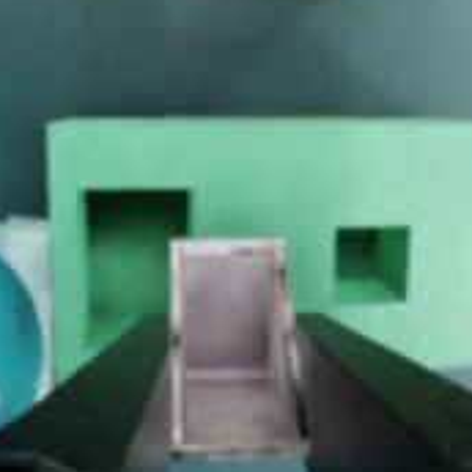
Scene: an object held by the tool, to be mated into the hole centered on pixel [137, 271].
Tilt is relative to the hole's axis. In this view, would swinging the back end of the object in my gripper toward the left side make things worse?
Yes
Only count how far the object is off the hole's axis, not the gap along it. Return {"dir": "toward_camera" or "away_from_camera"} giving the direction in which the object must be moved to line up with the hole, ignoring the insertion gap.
{"dir": "toward_camera"}
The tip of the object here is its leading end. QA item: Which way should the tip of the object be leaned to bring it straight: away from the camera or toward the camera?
The tip should be leaned 4° toward the camera.
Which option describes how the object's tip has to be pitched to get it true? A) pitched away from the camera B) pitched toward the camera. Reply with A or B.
B
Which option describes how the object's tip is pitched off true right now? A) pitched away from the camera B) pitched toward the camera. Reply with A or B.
A
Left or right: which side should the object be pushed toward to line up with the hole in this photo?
left
